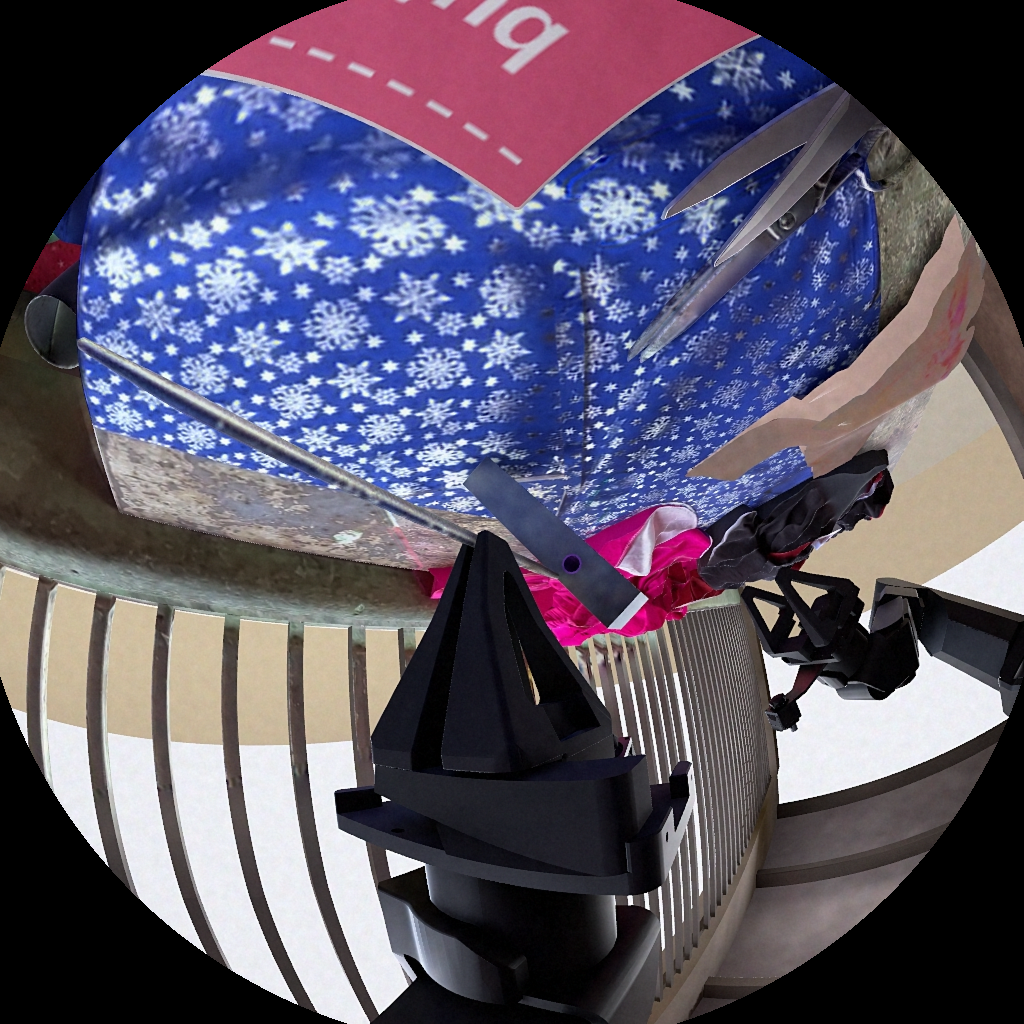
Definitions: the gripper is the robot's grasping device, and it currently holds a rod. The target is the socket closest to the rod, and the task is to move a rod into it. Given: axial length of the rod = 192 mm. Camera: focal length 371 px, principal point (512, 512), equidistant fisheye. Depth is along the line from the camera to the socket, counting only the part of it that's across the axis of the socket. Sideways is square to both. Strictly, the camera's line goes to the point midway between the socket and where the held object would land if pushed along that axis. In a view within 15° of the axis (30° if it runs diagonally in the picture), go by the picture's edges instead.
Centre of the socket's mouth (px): (571, 563)
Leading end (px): (557, 576)
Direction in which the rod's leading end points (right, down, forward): [0.53, 0.33, 0.78]
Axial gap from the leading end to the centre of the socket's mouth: 0.2 mm
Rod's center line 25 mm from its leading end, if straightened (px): (538, 567)
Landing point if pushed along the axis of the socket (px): (557, 576)
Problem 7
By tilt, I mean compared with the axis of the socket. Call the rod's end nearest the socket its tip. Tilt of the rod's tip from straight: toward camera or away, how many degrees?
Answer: Toward, 6°
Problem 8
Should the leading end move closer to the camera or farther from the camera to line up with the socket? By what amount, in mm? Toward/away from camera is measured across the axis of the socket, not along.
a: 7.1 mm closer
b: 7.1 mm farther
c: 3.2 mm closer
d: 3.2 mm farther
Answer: c
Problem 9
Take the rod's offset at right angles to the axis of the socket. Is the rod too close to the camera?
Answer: No.
